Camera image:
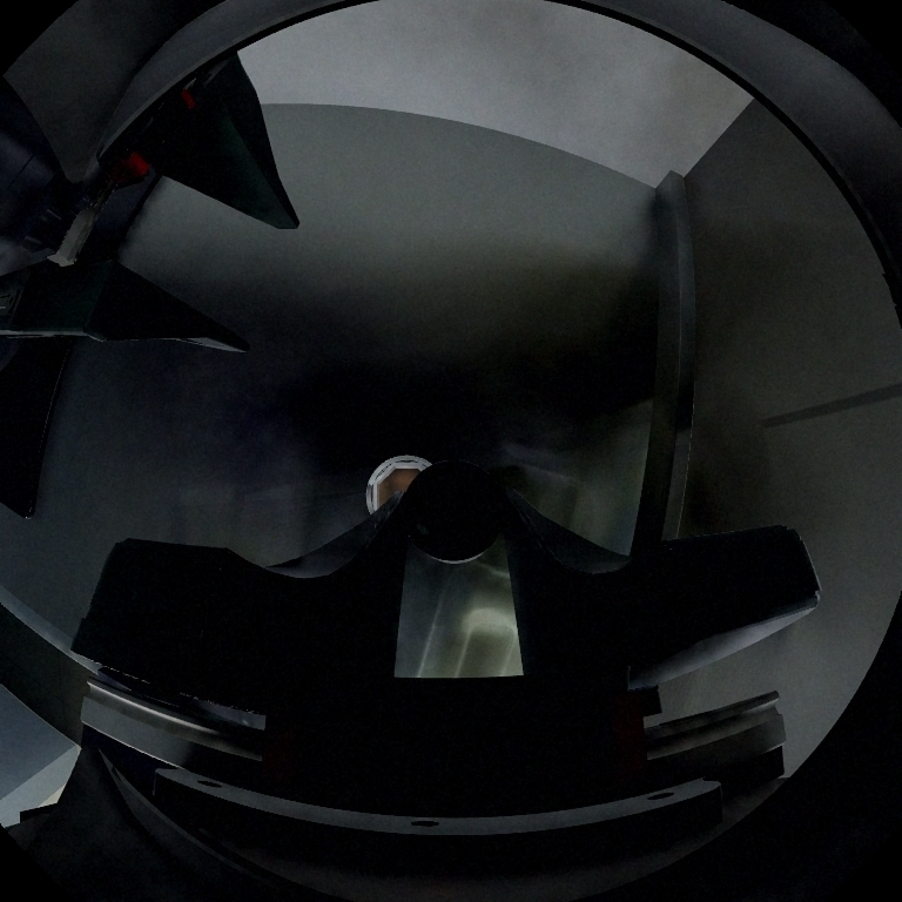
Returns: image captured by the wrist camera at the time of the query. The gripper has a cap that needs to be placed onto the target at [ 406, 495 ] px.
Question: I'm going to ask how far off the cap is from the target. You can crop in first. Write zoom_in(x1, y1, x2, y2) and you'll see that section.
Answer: zoom_in(360, 400, 580, 620)
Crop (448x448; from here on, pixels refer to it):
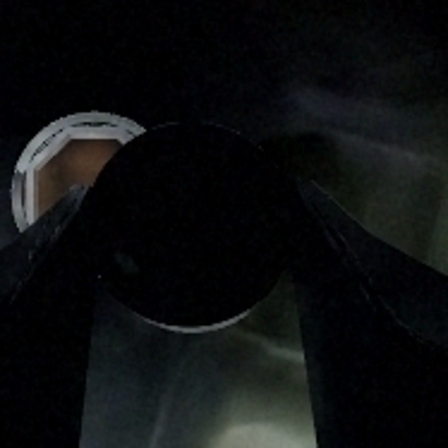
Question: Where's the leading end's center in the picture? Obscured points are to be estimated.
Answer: (192, 237)
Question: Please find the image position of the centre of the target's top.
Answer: (94, 193)
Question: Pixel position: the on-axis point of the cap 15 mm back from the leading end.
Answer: (189, 224)
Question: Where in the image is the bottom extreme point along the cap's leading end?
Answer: (191, 332)
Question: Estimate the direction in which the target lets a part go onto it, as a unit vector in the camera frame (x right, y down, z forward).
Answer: [-0.12, 0.12, 0.99]
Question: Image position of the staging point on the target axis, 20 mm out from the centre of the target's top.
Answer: (95, 193)
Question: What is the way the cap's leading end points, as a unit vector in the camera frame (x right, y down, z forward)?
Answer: [0.04, 0.31, 0.95]
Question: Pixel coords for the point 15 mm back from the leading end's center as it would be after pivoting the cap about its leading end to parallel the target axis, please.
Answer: (203, 241)
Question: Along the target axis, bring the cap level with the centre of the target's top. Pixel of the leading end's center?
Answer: (181, 233)
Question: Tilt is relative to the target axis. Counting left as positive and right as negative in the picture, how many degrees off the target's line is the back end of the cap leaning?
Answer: 9°
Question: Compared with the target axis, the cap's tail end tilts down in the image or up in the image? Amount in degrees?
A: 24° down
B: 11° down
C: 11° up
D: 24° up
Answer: C
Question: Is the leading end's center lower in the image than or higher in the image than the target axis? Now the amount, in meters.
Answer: Lower, 0.008 m
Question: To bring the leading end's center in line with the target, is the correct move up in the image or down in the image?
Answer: Up
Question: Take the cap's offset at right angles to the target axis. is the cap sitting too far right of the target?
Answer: yes
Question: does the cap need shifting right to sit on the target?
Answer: no
